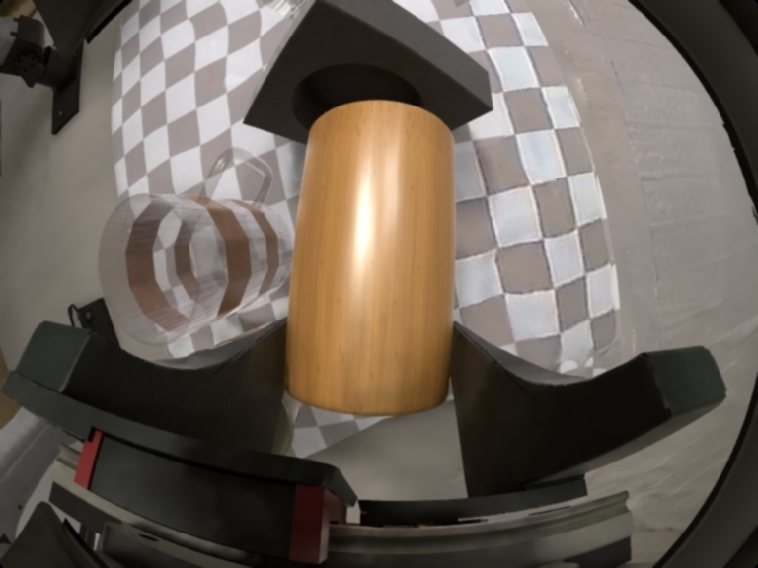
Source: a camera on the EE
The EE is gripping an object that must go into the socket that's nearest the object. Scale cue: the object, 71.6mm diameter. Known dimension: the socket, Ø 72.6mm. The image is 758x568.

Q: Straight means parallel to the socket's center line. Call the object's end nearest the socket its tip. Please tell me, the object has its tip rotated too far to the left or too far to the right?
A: Too far to the left.

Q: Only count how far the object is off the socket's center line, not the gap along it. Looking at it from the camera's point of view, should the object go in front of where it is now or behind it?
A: behind

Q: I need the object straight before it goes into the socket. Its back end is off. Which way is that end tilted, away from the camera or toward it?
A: Away from the camera.

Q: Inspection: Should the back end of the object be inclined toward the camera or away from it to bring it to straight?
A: The back end should be inclined 4° toward the camera.

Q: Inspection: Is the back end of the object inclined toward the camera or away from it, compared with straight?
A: The back end is inclined 4° away from the camera.

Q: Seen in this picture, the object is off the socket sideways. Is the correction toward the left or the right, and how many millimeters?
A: Toward the left, 14 mm
